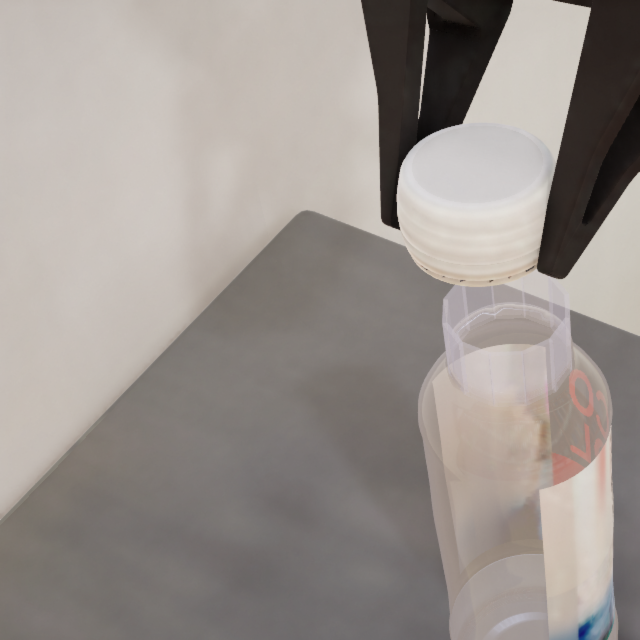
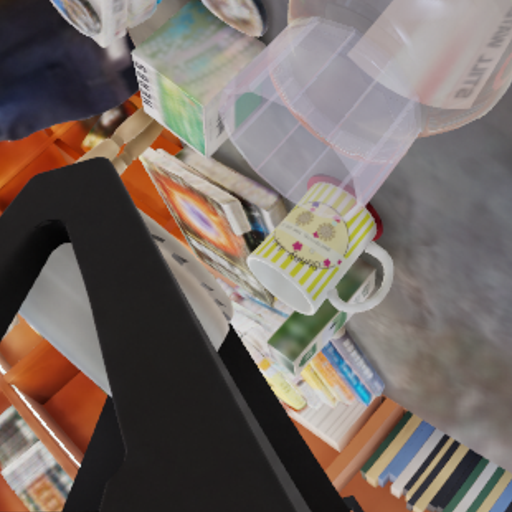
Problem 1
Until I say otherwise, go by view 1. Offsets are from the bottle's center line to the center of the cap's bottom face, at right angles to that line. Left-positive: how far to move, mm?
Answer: -4.9 mm
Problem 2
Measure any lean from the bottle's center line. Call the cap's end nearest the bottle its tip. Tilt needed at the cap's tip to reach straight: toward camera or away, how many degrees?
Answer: Away, 4°
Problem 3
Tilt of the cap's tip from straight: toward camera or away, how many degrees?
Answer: Toward, 4°
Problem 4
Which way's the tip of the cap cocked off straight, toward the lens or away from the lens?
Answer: Toward
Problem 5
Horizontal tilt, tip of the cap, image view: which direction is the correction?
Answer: Right
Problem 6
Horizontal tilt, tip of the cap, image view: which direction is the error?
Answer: Left
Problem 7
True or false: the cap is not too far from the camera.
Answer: True
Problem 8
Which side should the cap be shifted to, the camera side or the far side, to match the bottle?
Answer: The far side, 4.3 mm.
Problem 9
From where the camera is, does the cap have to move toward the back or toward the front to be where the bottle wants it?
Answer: back
